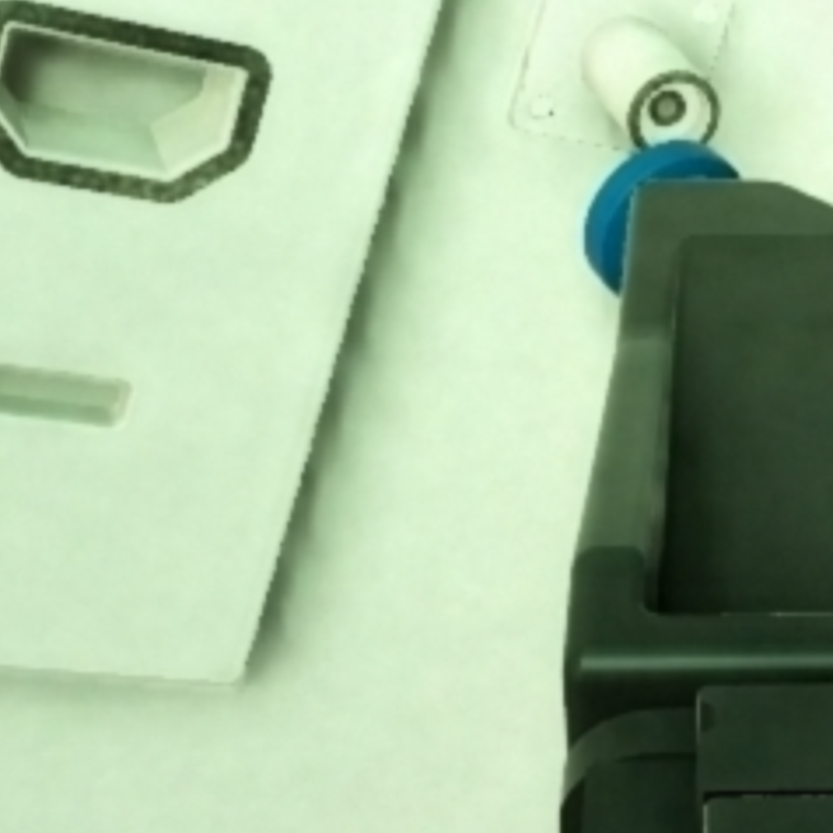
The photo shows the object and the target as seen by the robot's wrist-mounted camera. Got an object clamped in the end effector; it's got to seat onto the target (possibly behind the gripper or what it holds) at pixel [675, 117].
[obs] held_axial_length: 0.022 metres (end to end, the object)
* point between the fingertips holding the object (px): (716, 260)

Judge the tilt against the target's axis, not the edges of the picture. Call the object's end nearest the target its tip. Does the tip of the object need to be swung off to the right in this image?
Yes.

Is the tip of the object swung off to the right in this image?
No.
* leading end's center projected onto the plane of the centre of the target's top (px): (620, 167)

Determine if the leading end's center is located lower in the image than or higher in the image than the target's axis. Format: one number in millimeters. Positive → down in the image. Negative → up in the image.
4
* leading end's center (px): (656, 213)
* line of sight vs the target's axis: 28 degrees

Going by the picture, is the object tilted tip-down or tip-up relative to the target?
tip-up

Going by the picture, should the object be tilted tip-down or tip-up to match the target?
tip-down
